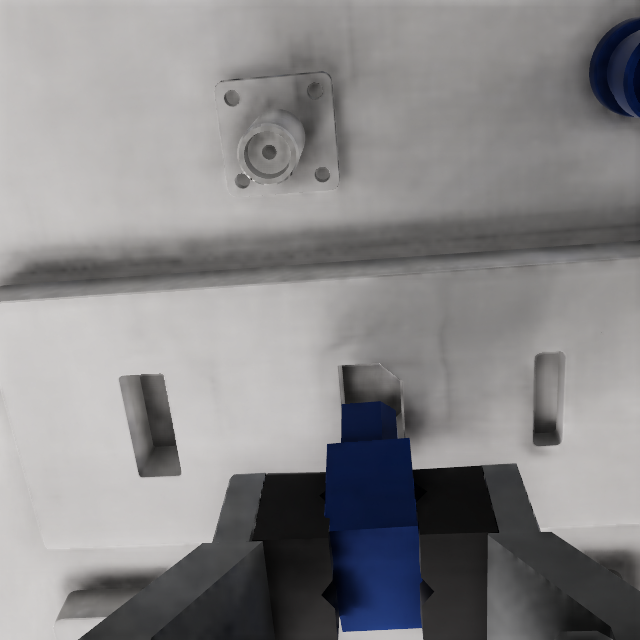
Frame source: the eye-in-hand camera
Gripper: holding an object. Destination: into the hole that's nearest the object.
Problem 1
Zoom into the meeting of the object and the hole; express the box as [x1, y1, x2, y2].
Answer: [220, 300, 560, 640]
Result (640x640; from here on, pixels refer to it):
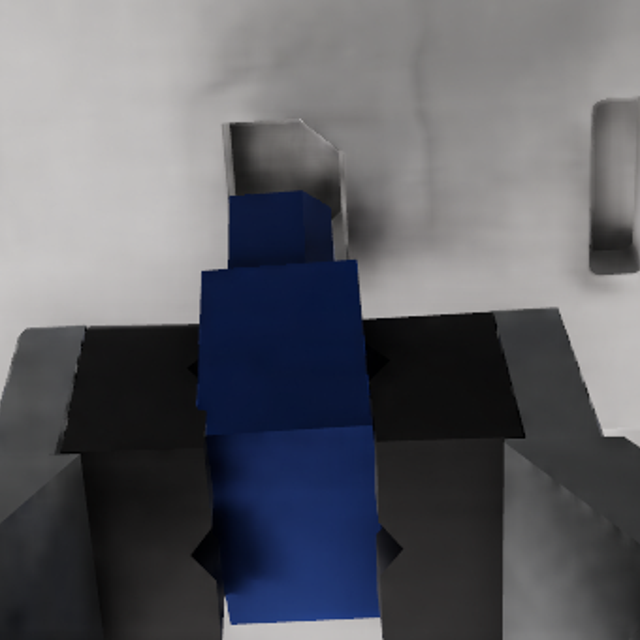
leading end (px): x=287, y=266
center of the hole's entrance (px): x=288, y=216
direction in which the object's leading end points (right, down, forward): [0.03, -0.56, 0.83]
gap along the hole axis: 0.5 cm
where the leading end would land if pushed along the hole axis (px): x=286, y=237
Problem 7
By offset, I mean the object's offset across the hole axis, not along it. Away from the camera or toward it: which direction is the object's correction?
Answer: Toward the camera.
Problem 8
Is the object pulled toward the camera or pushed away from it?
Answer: pushed
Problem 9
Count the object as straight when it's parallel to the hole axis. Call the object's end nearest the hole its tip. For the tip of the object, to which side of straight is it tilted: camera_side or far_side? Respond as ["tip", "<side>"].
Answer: ["tip", "camera_side"]
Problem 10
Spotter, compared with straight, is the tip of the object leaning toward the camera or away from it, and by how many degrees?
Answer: Toward the camera, 12°
